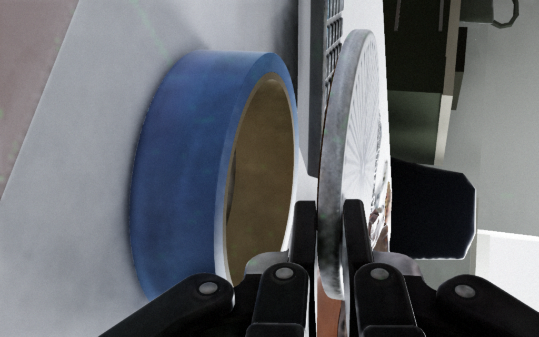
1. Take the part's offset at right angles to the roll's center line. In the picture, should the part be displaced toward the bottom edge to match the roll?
Yes

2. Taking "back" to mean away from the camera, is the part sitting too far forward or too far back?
too far back
